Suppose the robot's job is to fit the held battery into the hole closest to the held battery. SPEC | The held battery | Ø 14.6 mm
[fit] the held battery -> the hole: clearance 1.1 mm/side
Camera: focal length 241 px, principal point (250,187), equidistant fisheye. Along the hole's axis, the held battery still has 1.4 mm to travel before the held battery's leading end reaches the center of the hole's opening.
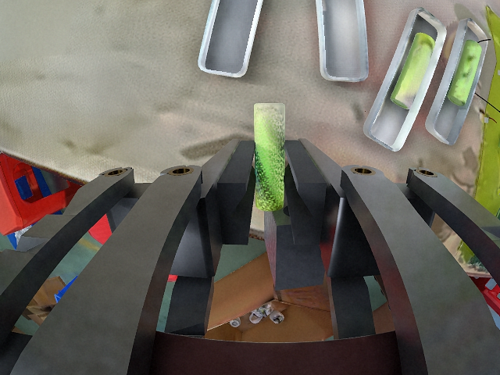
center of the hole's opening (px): (299,210)
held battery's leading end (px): (269,206)
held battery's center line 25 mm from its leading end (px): (269,159)
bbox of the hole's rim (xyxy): [282, 203, 315, 218]
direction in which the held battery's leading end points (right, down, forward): [0.02, 0.95, 0.31]
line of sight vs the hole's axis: 64 degrees
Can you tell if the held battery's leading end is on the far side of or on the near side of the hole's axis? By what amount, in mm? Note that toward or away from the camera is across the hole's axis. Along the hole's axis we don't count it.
2 mm to the far side
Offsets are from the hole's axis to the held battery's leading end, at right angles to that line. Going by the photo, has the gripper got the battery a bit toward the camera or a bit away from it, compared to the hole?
A bit away from the camera, 2 mm.
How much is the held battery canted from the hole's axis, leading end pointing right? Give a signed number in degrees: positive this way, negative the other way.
-1
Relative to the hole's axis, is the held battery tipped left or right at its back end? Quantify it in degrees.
1 degree right
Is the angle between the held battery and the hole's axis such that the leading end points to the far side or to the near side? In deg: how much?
3 degrees to the near side
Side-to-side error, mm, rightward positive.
-15 mm
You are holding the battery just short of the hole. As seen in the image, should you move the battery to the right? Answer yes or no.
Yes
